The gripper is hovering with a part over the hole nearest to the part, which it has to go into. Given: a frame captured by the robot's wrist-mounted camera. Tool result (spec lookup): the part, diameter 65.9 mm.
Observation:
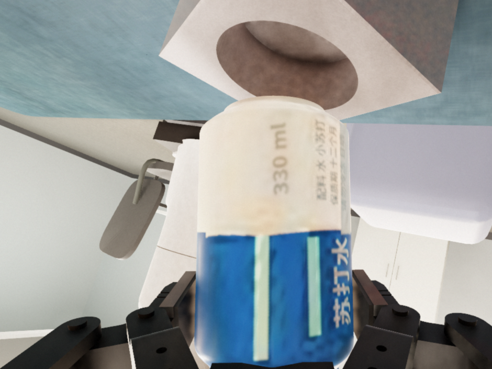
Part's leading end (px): [274, 116]
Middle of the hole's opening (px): [286, 74]
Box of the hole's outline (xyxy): [216, 20, 358, 110]
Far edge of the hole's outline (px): [277, 105]
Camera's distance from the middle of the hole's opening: 16.3 cm
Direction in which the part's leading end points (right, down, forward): [0.00, -0.99, 0.11]
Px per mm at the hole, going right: 2.1
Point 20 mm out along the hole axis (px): [274, 113]
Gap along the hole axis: 21 mm
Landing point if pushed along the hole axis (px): [286, 75]
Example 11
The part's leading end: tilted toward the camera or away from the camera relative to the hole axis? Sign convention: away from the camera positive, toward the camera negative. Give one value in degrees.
-3.0
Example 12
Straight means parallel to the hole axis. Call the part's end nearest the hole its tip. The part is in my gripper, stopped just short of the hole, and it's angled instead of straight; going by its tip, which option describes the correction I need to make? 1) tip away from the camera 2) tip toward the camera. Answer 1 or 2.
1
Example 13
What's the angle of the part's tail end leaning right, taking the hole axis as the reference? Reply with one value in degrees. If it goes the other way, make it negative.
+15.6
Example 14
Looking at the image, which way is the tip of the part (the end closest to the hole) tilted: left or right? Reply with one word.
left
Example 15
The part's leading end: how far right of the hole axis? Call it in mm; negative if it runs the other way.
0
